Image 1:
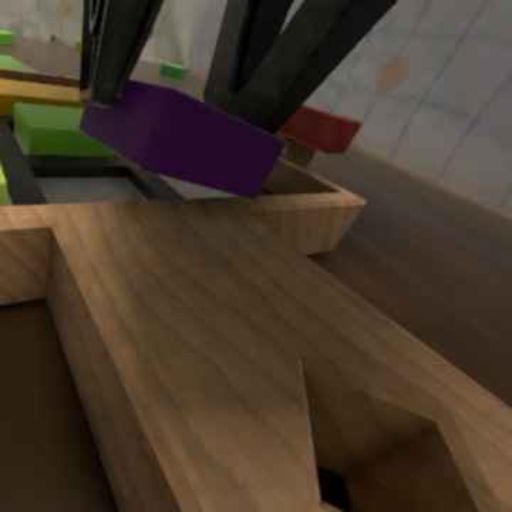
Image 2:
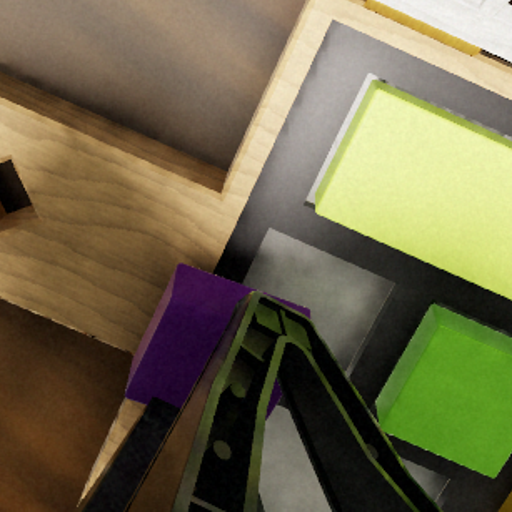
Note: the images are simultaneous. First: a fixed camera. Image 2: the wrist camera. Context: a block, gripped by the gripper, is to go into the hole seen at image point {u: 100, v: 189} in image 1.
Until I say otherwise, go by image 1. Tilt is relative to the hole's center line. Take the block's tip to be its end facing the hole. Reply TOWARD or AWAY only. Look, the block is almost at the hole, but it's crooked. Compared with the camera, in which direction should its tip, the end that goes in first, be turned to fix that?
AWAY

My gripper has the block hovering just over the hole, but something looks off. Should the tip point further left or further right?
Further right.

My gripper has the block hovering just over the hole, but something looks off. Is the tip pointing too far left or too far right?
Too far left.

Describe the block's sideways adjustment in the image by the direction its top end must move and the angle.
Left, 7°

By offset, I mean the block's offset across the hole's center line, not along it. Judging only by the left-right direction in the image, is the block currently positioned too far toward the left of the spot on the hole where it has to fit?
No

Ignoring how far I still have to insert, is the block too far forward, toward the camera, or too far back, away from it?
It's too far forward.

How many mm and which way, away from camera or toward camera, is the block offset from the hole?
11.4 mm toward the camera.

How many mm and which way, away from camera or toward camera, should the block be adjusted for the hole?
11.4 mm away from the camera.
